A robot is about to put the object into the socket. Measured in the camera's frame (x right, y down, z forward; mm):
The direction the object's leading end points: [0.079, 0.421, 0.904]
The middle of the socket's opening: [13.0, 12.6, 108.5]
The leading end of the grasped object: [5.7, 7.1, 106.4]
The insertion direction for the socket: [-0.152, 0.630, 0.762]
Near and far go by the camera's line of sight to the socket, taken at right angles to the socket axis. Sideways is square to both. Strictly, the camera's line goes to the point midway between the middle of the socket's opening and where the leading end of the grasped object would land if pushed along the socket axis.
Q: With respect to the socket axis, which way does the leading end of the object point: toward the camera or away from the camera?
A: Away
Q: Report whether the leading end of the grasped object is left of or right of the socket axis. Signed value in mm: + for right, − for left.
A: -8
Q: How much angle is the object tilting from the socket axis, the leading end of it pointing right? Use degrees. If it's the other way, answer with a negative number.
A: +7
